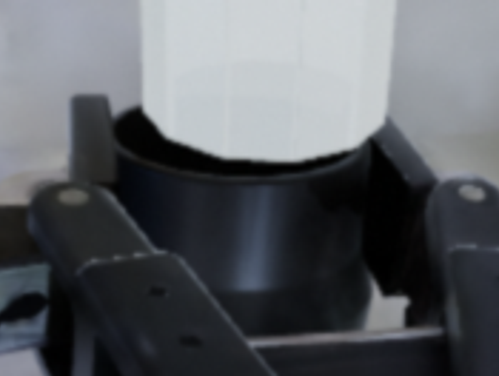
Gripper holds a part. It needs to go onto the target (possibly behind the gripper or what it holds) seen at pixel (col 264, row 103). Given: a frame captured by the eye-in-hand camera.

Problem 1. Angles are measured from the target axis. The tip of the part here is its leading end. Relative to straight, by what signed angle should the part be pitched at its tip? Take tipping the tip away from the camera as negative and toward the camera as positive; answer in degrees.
+8.1°
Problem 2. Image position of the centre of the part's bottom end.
(236, 130)
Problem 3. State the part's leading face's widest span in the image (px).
271 px
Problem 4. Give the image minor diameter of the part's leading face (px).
89 px
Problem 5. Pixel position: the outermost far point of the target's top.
(264, 57)
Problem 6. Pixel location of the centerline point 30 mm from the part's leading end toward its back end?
(227, 283)
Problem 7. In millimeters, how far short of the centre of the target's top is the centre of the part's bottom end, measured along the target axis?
5 mm
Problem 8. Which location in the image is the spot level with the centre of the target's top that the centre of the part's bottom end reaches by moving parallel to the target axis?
(237, 102)
